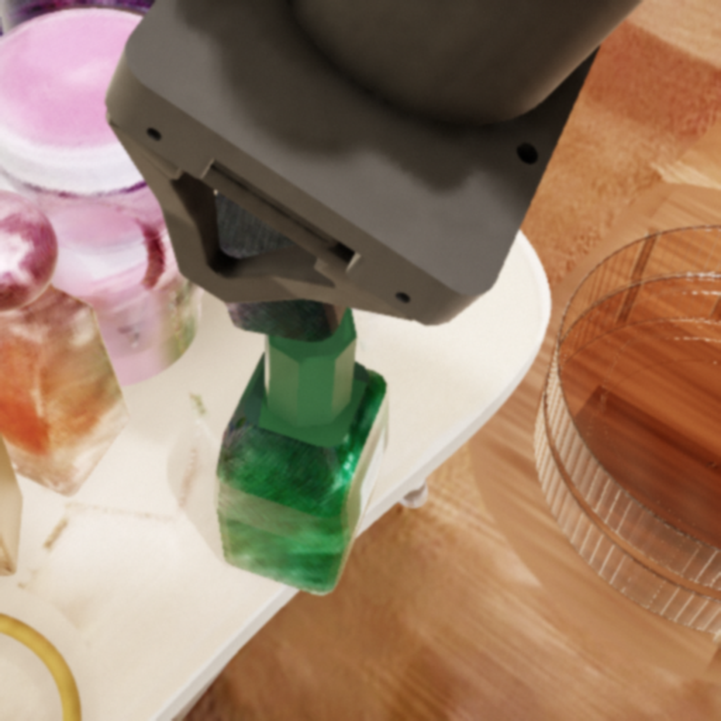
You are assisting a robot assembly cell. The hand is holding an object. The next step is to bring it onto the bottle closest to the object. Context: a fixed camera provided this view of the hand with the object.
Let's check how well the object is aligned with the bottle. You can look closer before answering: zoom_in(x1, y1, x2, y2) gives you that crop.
zoom_in(190, 210, 400, 420)
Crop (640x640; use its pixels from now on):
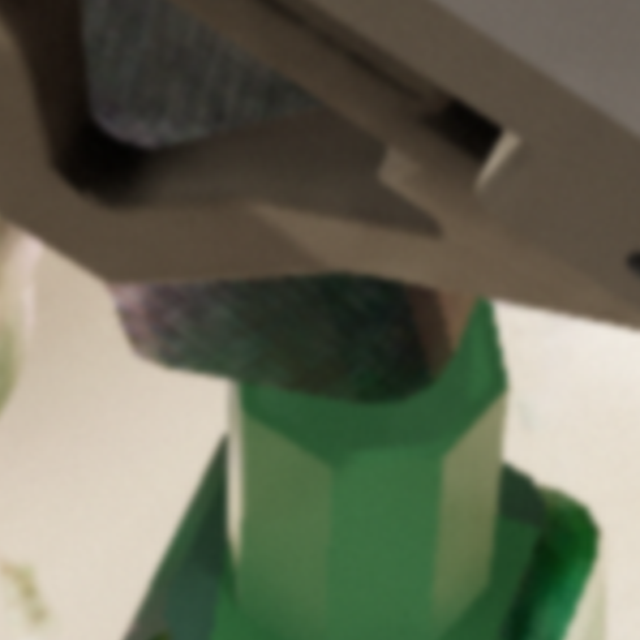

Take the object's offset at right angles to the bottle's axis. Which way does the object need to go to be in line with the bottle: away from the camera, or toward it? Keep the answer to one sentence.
It needs to go toward the camera.

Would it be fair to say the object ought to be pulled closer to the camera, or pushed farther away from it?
pulled

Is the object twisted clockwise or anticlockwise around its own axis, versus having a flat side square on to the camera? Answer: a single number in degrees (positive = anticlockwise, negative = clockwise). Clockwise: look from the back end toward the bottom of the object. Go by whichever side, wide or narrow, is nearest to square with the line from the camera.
-34.4

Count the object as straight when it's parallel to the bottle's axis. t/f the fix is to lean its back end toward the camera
false

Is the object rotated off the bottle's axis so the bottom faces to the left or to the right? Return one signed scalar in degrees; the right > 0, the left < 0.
12.9

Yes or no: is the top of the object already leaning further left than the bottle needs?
yes
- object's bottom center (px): (324, 236)
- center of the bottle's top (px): (368, 354)
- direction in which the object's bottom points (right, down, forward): [0.16, 0.55, 0.82]
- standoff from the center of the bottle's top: 9 mm
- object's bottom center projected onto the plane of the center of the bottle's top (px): (321, 307)
